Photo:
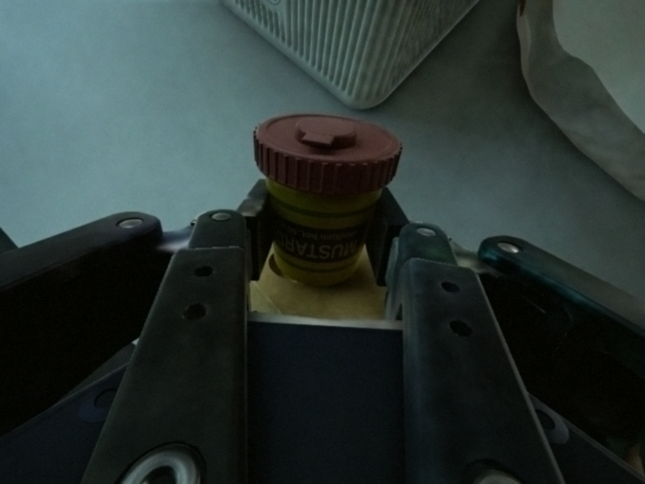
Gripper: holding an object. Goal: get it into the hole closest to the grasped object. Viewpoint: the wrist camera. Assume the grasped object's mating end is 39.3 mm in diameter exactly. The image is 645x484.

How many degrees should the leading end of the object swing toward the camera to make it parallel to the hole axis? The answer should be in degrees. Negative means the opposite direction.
15
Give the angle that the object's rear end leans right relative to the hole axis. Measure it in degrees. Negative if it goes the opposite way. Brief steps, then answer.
Leading end at (316, 256)
50 mm back along its center line: (327, 145)
If it were straight, that would be at (325, 138)
The difference has a component of 2.4 px right
At about 2.78 px/mm, that's 2.4 / 2.78 = 0.9 mm
Its rear end leans asin(0.9 / 50) = 1° that way, so its leading end points left
Answer: 1
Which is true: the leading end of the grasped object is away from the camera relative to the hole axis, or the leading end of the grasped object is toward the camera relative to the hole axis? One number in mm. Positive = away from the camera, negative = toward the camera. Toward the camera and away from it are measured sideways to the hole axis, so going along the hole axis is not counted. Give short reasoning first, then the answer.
Leading end at (316, 256), hole at (311, 261)
Gap along the axis ≈ 6.3 mm
Pushed straight in, it lands at (315, 268)
Its miss has a component of 6.5 px toward the camera
Scale that way ≈ 1.01 px/mm
Offset = 6.5 / 1.01 = 6.4 mm
Answer: -6.4
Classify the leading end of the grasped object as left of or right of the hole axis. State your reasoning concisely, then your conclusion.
Leading end at (316, 256), hole at (311, 261)
Gap along the axis ≈ 6.3 mm
Pushed straight in, it lands at (315, 268)
Its miss has a component of 4.5 px right
Scale that way ≈ 2.13 px/mm
Offset = 4.5 / 2.13 = 2.1 mm
Answer: right
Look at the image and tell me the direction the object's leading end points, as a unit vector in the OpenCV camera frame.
[-0.09, 0.78, 0.62]
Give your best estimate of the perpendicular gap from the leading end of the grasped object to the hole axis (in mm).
6.8 mm
